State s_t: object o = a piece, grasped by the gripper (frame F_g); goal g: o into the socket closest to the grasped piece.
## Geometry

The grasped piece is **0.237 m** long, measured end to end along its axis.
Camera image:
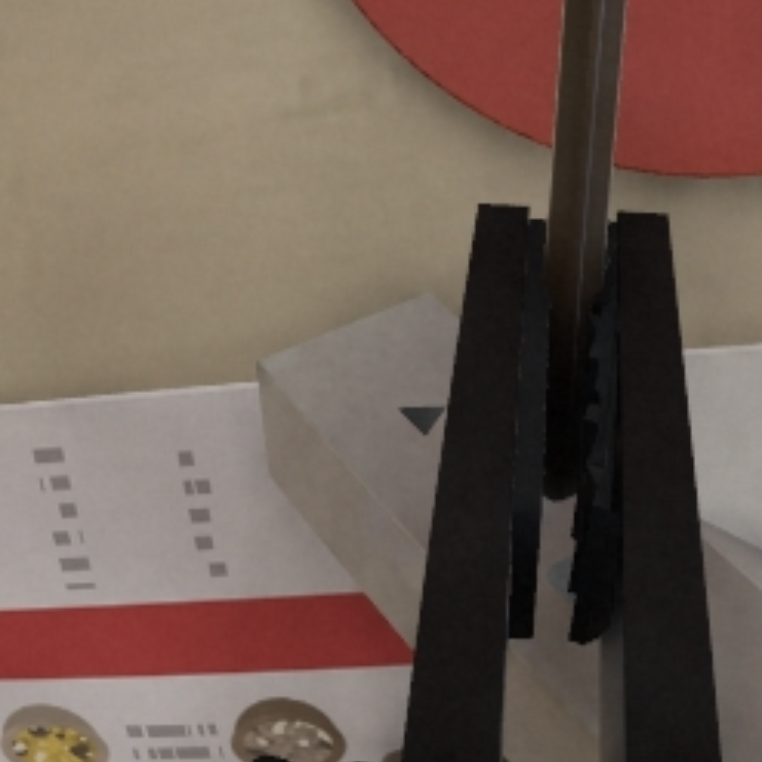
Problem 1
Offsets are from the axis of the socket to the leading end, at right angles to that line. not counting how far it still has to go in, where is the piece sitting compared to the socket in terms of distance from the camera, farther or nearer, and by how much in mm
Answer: nearer, 3.5 mm
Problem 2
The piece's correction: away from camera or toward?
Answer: Away from the camera.
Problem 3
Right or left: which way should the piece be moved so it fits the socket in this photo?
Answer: right
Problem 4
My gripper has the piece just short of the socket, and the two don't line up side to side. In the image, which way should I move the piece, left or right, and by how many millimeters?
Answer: Right, 5.4 mm
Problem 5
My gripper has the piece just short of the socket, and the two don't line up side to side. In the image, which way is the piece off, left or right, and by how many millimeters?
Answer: Left, 5.4 mm
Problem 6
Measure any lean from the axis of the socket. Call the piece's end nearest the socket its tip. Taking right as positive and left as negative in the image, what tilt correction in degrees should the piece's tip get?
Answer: -1.5°
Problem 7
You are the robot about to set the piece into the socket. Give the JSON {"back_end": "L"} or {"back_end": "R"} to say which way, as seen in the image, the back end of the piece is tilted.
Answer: {"back_end": "L"}
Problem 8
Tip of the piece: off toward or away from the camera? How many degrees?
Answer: Toward, 7.5°
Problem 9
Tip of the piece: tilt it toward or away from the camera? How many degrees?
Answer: Away, 7.5°
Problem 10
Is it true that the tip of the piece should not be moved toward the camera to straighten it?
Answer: Yes
